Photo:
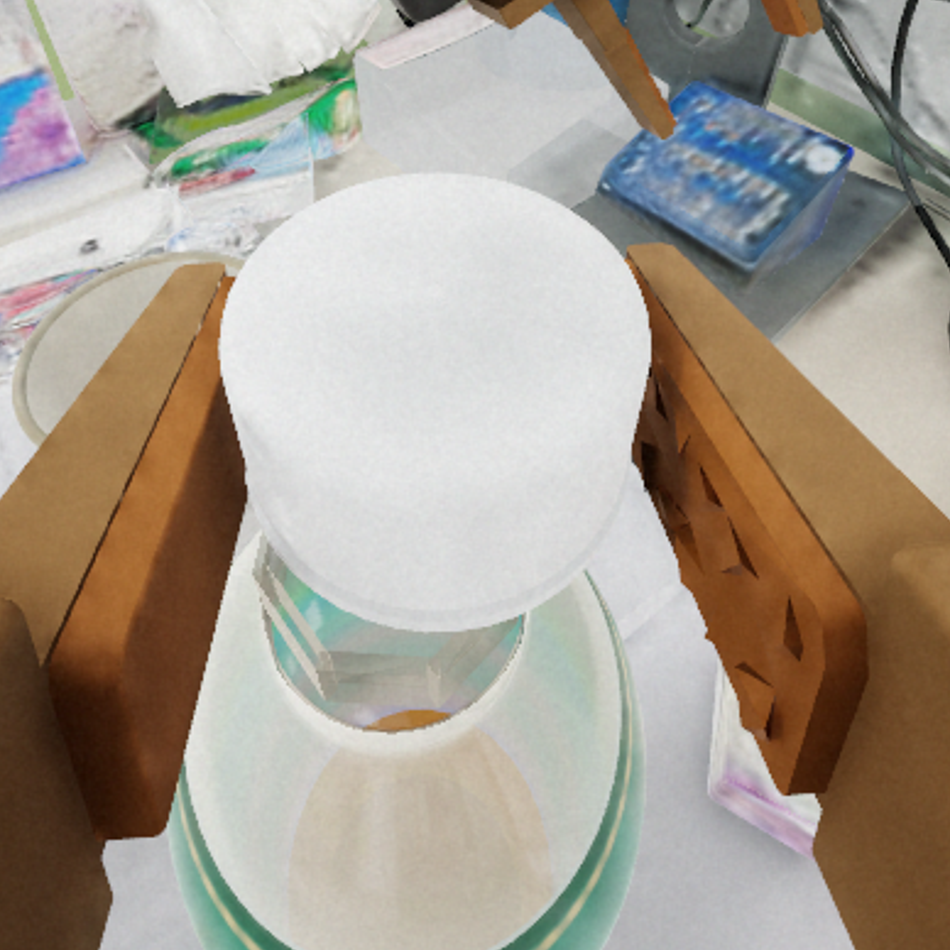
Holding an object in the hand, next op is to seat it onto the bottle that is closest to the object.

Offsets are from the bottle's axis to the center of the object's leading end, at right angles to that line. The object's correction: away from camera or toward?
Toward the camera.
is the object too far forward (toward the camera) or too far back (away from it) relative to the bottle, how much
too far back, 1 mm
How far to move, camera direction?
1 mm toward the camera.
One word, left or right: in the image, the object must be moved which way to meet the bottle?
left
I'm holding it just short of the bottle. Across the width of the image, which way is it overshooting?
To the right.
